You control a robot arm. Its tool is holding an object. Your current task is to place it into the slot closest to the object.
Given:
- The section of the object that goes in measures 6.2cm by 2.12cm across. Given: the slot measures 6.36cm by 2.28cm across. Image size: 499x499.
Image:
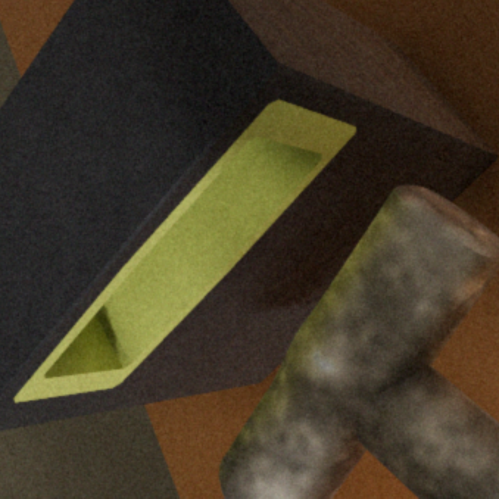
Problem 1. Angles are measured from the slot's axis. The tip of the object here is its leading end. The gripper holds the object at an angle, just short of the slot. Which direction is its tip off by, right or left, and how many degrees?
Left, 14 degrees
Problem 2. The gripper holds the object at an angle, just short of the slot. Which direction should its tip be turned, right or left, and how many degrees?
Right, 14 degrees
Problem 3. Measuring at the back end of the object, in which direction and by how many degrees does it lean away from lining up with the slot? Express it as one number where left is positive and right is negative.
-14°
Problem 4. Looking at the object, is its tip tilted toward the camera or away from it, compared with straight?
away
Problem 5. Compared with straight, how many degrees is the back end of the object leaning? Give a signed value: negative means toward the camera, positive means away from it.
-2°
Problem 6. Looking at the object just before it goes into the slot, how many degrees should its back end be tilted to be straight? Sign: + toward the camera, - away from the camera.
-2°
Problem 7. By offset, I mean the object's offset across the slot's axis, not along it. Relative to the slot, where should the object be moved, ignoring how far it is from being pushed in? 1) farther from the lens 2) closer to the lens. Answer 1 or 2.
2
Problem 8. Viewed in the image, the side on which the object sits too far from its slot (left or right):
Right
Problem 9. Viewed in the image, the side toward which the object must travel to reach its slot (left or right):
Left
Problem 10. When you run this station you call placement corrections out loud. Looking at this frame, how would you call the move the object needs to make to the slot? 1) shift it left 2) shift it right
1
